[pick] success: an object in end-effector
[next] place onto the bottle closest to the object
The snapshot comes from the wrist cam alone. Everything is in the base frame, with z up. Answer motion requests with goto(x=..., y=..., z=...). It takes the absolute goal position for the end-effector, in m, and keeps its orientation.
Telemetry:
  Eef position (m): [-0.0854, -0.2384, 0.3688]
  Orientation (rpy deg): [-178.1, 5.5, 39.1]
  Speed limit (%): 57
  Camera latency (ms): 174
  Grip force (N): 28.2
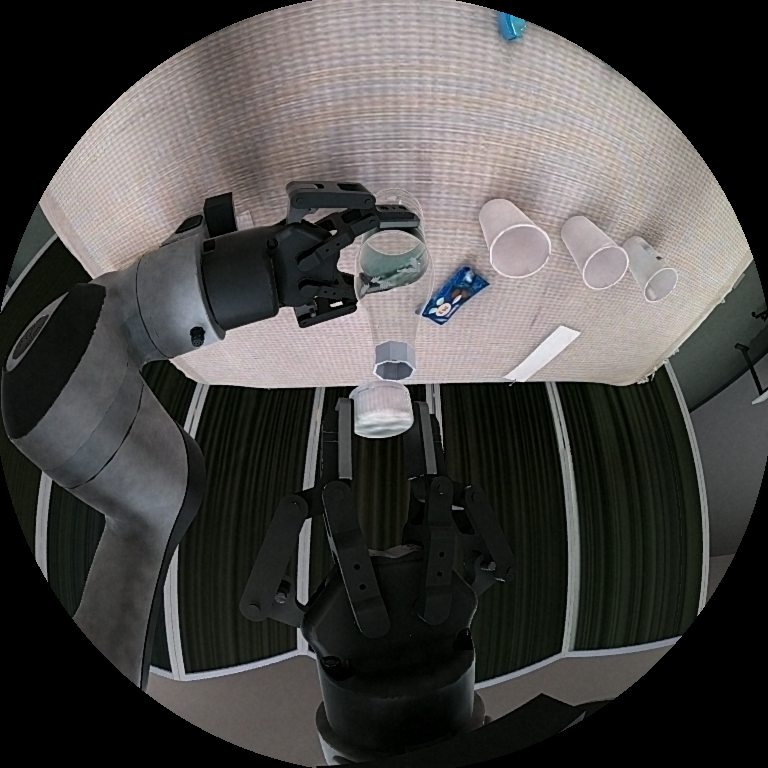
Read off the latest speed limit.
57%

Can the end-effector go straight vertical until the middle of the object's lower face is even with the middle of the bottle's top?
goto(x=-0.0854, y=-0.2384, z=0.3452)
